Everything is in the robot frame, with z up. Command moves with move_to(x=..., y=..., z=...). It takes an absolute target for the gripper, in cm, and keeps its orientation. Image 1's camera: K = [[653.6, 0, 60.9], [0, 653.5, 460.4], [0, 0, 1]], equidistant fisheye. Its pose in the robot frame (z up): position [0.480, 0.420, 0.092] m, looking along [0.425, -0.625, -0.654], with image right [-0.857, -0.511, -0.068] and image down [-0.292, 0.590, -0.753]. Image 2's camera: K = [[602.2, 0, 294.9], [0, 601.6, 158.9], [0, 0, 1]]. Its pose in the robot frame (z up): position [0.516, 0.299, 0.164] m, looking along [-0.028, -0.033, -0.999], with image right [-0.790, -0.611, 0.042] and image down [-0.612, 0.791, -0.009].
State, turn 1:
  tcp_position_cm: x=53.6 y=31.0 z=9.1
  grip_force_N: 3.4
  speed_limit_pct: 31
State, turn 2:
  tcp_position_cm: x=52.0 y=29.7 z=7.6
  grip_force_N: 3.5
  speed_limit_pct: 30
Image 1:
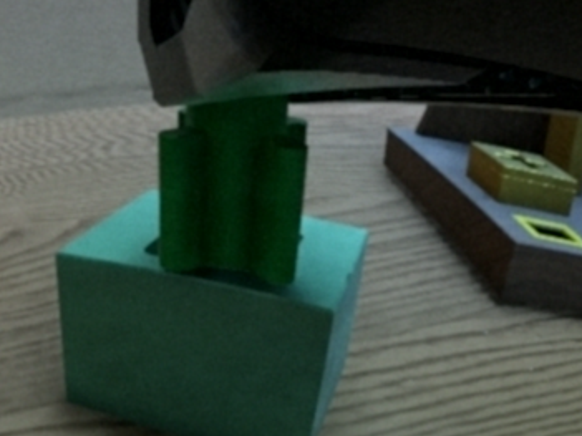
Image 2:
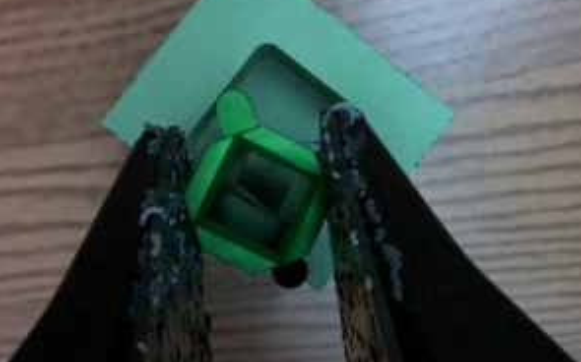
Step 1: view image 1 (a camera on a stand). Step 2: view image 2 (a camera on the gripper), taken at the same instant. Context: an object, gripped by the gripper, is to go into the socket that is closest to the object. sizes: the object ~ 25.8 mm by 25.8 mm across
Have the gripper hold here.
move_to(x=52.0, y=29.7, z=7.6)

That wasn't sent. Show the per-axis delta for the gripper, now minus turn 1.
x=-1.6 y=-1.3 z=-1.5

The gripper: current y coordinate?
29.7
